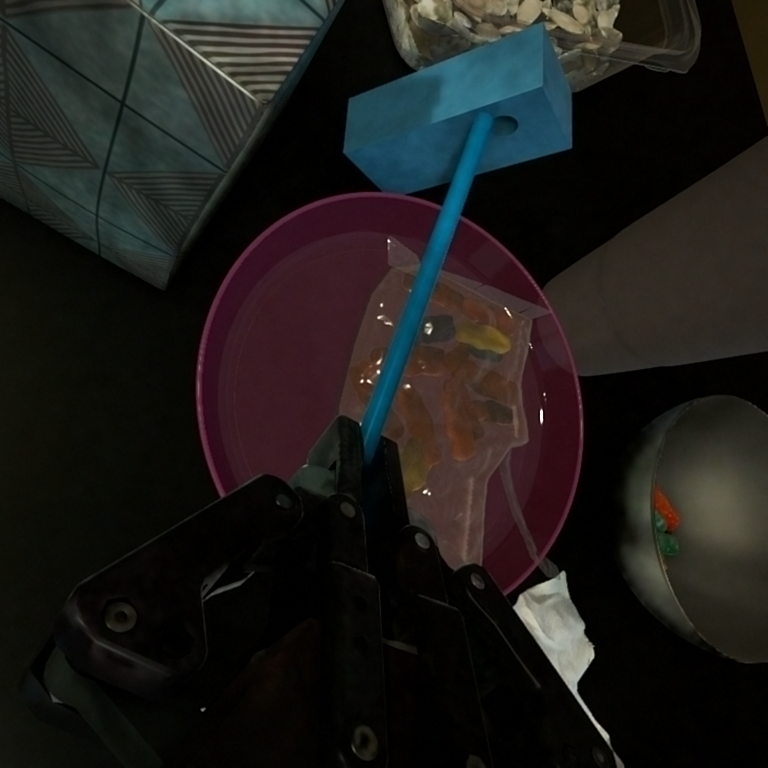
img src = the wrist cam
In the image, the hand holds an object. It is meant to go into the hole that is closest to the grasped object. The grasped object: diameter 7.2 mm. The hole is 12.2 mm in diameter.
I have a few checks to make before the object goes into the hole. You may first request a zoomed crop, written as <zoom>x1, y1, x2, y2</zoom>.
<zoom>400, 30, 560, 190</zoom>
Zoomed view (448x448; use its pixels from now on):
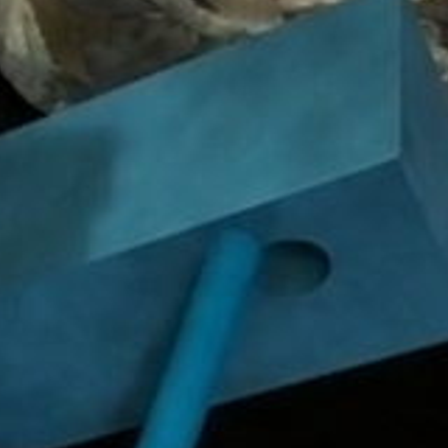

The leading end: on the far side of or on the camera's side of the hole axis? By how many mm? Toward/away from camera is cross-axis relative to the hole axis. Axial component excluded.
Camera's side, 9 mm

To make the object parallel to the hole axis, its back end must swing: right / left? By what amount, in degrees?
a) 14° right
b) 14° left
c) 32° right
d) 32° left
a

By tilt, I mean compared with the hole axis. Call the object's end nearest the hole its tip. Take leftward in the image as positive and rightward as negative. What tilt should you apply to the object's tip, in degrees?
14°

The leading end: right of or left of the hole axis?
Left

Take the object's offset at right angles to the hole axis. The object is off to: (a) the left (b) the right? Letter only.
a

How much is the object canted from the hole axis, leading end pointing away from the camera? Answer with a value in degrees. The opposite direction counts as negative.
6

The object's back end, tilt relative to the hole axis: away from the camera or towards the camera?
Towards

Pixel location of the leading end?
(239, 246)

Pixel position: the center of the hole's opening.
(287, 269)

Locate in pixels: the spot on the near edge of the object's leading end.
(240, 226)

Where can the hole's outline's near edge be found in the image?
(289, 239)

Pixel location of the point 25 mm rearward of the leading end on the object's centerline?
(187, 387)

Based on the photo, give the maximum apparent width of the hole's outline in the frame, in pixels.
86 px

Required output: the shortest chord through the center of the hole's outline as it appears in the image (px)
57 px

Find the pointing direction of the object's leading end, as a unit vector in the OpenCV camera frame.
[0.33, -0.89, 0.31]

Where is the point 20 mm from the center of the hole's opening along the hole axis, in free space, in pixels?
(284, 389)

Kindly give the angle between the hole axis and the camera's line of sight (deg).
52°

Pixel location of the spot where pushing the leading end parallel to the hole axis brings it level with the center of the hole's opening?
(239, 228)

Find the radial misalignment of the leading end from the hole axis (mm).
11 mm
